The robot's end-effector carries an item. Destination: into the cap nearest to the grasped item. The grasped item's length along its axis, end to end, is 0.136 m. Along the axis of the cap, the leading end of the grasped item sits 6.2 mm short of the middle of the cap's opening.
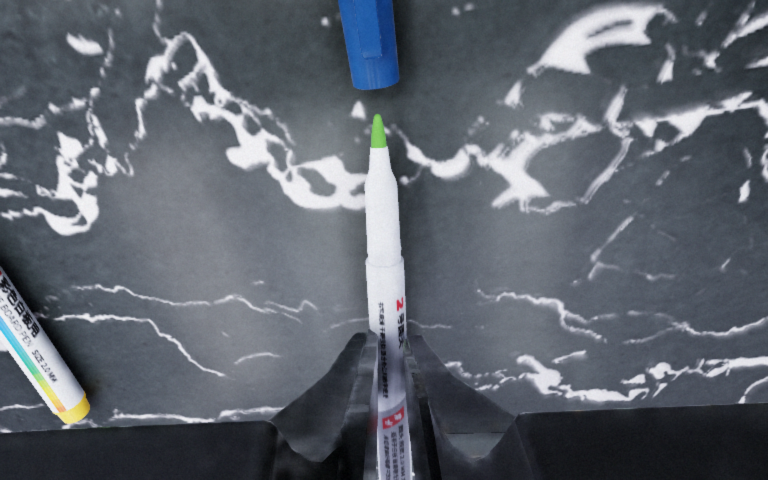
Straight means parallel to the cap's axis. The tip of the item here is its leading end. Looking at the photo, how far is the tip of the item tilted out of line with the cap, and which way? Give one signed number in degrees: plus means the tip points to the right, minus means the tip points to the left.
5°
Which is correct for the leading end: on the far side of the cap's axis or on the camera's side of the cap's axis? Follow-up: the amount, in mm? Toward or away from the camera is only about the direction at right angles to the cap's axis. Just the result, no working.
4 mm to the camera's side
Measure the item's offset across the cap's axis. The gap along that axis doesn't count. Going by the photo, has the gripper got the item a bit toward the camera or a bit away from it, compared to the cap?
A bit toward the camera, 4 mm.
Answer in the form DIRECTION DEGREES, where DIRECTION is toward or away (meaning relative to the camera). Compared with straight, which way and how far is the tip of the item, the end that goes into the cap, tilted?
away 10
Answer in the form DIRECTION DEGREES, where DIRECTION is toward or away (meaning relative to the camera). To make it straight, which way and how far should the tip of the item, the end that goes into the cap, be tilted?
toward 10
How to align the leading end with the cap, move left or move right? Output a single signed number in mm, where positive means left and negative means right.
-1
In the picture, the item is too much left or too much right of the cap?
Too much left
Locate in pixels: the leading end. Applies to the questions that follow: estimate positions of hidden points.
(377, 113)
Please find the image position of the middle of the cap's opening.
(376, 82)
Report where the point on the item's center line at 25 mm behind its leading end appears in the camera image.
(382, 215)
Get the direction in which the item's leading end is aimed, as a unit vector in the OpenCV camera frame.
[-0.05, -0.92, -0.38]
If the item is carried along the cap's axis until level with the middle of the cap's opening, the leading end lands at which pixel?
(373, 87)
